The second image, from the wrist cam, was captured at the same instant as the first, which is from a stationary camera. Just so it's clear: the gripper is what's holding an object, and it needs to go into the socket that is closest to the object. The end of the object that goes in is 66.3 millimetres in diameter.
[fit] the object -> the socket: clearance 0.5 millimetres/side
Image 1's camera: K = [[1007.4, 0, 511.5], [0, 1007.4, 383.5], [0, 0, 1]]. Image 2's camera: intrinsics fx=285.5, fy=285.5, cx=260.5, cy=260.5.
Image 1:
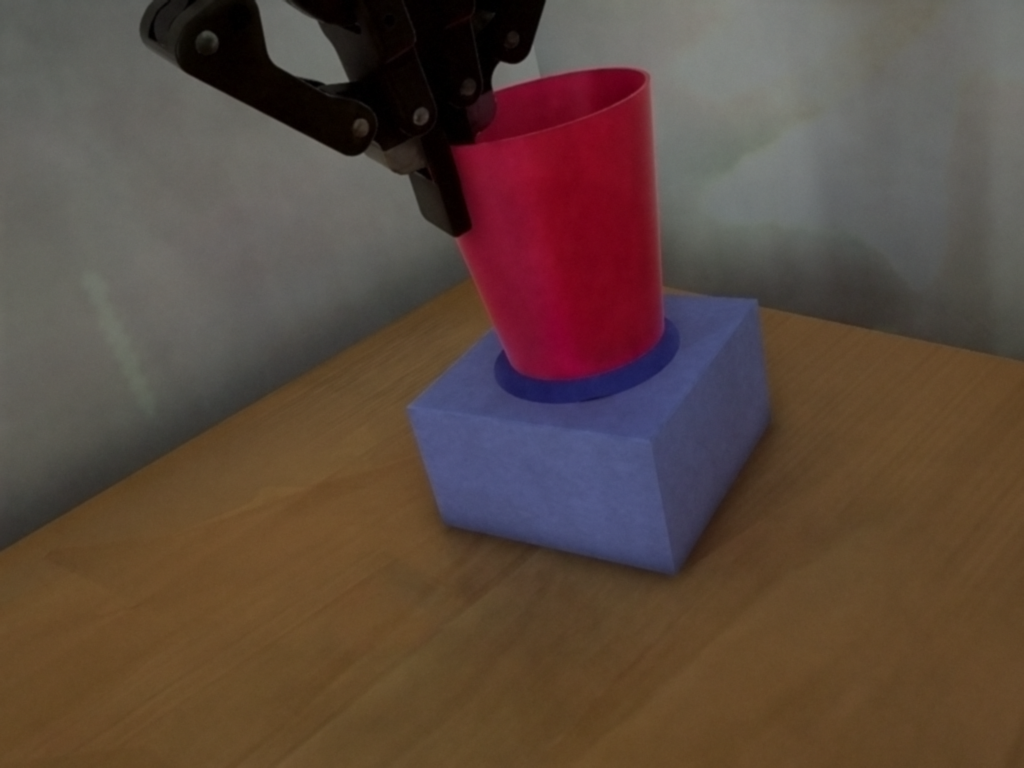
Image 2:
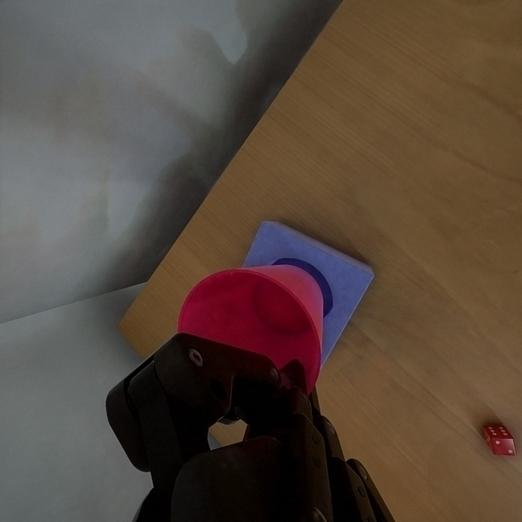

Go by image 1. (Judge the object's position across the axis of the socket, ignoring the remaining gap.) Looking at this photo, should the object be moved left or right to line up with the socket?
It should be moved left.
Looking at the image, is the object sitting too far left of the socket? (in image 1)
No
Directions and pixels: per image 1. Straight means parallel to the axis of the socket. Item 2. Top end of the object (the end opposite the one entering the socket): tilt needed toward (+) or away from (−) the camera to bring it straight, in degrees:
2°
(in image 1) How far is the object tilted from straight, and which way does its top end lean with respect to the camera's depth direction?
2 degrees, top end away from the camera
